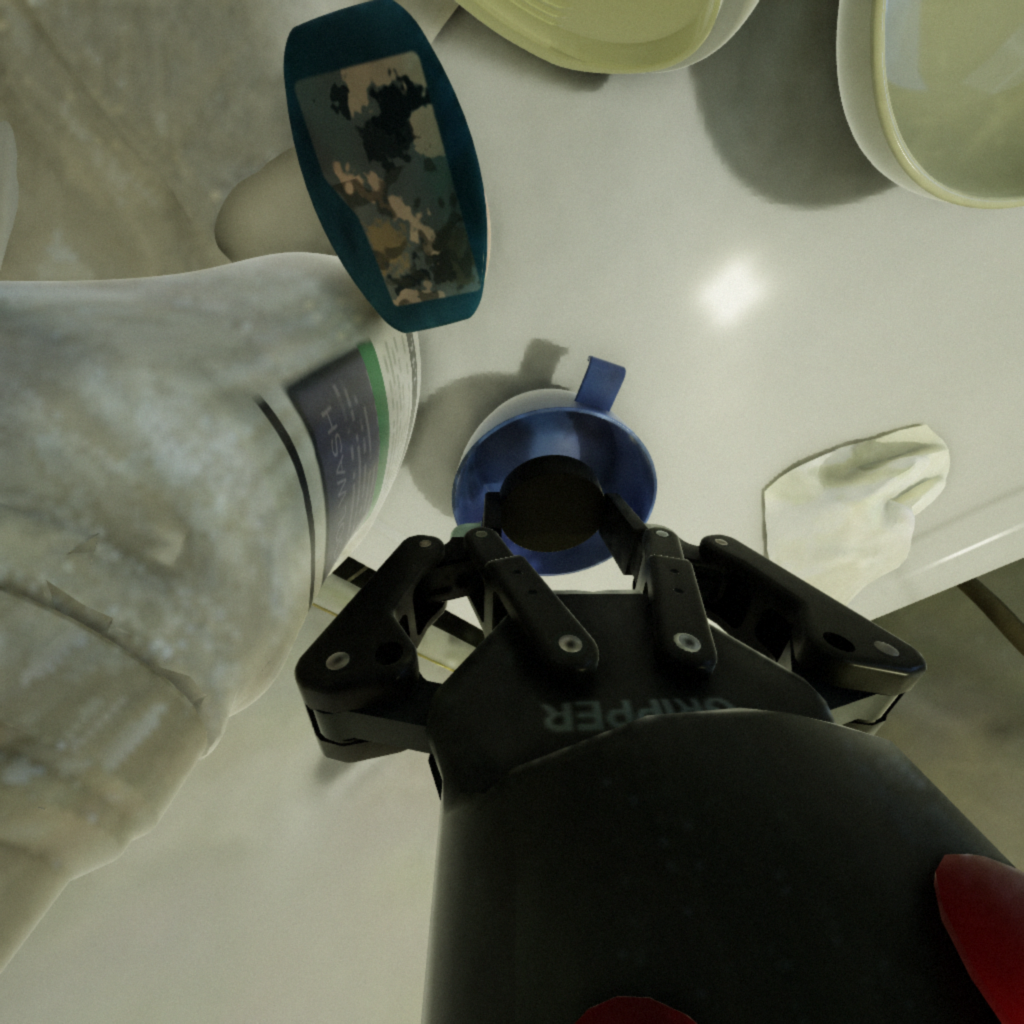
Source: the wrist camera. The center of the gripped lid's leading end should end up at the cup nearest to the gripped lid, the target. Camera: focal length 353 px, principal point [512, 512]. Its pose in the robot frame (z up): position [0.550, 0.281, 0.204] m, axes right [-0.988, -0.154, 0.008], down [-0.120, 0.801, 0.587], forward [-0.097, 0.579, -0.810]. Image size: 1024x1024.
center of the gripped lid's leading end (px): [549, 497]
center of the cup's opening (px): [553, 506]
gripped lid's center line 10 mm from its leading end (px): [551, 510]
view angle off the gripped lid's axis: 40°
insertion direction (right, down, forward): [-0.01, -0.59, 0.81]
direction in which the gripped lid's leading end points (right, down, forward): [-0.04, -0.67, 0.74]
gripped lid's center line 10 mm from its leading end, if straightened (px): [551, 509]
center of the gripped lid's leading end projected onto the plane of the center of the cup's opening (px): [547, 489]
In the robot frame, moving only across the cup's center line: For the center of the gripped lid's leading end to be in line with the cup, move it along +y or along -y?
+y
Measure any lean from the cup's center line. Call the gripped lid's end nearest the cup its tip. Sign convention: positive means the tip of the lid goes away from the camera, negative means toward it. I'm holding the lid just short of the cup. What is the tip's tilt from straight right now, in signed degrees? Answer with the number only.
-6
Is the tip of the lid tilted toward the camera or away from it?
toward
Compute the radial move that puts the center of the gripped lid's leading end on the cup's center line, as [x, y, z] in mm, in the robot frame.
[-5.0, 9.8, 0.0]
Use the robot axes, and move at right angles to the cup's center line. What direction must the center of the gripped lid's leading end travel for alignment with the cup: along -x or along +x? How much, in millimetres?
5.0 mm -x
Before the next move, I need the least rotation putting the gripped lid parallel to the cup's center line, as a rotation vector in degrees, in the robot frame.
[6, 3, 0]
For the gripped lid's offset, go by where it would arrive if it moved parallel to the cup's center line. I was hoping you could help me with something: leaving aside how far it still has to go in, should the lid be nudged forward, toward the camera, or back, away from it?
back
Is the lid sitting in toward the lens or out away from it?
in
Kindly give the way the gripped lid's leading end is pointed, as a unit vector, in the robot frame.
[0.05, -0.10, -0.99]
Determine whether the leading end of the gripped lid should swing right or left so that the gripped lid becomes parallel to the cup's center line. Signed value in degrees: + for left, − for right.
-1
